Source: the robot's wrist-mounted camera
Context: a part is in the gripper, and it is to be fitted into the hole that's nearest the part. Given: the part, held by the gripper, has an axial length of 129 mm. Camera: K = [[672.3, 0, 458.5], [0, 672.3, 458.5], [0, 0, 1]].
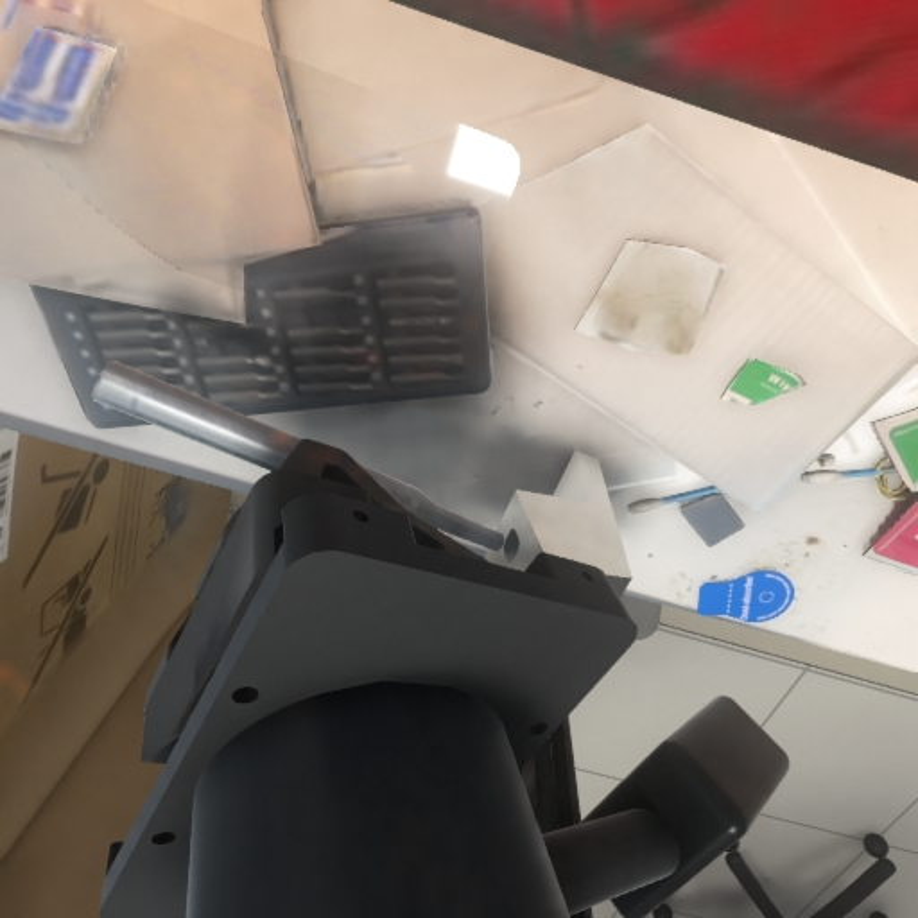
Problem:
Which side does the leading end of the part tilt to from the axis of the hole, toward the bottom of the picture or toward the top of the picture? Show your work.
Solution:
Leading end at (501, 543)
50 mm back along its center line: (363, 486)
If it were straight, that would be at (353, 522)
The difference has a component of 36.4 px toward the top of the picture
At about 3.28 px/mm, that's 36.4 / 3.28 = 11.1 mm
Its back end leans asin(11.1 / 50) = 13° that way, so its leading end points toward the bottom of the picture
Answer: down
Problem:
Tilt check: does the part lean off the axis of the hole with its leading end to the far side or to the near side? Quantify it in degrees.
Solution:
near side, 1 deg
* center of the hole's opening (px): (511, 545)
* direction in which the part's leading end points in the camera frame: [0.87, 0.39, 0.31]
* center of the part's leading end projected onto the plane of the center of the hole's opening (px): (513, 545)
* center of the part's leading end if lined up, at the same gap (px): (499, 543)
